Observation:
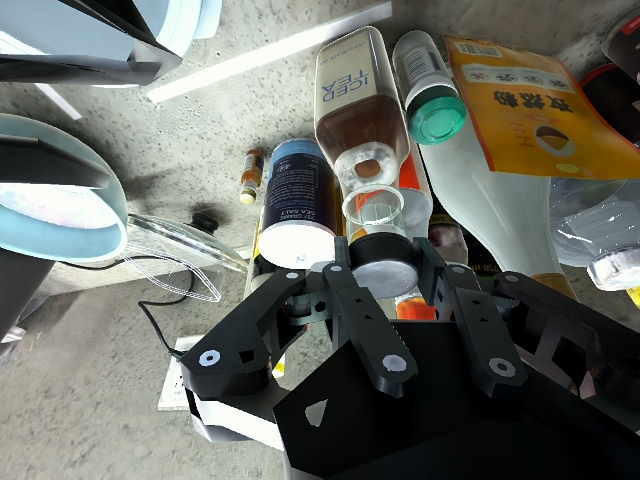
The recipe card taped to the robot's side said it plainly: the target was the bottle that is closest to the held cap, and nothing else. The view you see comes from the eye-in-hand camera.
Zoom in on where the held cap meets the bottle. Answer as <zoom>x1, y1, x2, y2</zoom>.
<zoom>330, 200, 440, 310</zoom>
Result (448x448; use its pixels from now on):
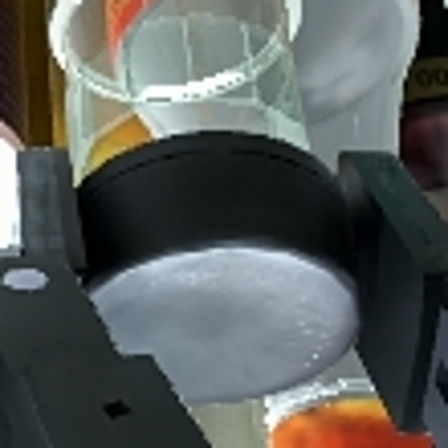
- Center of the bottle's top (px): [189, 168]
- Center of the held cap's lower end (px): [200, 226]
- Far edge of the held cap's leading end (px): [211, 309]
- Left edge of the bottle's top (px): [71, 183]
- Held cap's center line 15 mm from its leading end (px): [212, 313]
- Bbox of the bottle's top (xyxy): [70, 94, 312, 230]
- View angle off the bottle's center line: 56 deg
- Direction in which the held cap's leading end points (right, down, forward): [0.03, -0.73, 0.68]
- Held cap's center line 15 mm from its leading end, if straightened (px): [212, 322]
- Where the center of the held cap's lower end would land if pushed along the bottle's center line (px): [192, 167]

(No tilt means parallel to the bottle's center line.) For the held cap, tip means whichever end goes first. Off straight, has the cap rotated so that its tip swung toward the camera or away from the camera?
Away from the camera

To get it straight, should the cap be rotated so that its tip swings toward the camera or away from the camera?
Toward the camera

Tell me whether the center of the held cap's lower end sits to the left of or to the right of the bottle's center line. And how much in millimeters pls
Right, 0.4 mm
